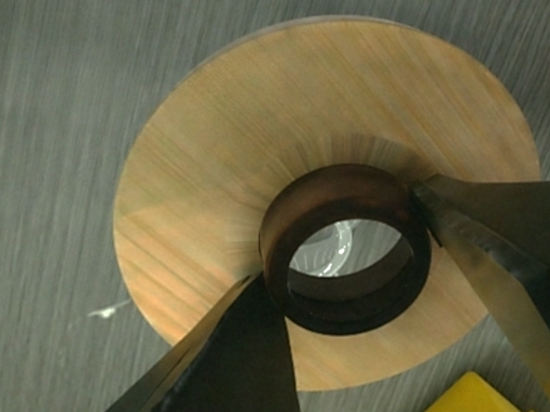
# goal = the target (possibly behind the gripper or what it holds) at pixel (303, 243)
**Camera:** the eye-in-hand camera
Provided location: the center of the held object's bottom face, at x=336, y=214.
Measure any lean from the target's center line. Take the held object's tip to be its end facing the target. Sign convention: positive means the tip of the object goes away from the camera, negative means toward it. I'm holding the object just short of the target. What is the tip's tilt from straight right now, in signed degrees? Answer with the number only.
-7.7
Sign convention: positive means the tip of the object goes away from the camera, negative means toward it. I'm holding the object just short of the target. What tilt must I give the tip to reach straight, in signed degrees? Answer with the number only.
7.7
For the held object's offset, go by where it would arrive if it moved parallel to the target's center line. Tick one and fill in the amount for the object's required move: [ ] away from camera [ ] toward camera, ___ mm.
Away from camera, 13.6 mm
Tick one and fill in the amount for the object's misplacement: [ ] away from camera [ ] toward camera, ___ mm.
Toward camera, 13.6 mm
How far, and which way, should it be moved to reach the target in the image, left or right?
12.1 mm left
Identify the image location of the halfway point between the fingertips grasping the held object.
x=365, y=283
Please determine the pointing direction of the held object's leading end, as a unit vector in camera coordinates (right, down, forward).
[-0.15, -0.34, 0.93]
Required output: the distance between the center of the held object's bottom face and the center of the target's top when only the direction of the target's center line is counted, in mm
11.1
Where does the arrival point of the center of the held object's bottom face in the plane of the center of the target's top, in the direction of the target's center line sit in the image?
x=331, y=200
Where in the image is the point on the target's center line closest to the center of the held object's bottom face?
x=305, y=261
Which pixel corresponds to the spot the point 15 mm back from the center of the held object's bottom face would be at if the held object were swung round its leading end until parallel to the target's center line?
x=343, y=238
